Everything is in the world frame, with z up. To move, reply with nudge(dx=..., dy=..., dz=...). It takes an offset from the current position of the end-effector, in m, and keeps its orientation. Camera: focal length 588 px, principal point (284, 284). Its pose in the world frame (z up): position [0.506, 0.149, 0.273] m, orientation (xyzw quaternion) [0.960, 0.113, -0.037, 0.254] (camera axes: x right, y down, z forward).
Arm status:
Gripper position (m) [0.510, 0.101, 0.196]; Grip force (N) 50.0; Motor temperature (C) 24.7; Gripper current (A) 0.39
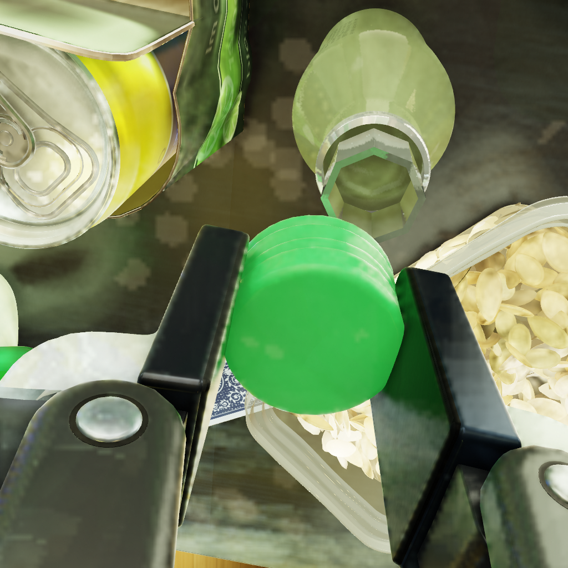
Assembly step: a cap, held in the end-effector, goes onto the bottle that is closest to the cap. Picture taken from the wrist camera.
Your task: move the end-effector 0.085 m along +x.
nudge(dx=0.085, dy=0.000, dz=0.000)
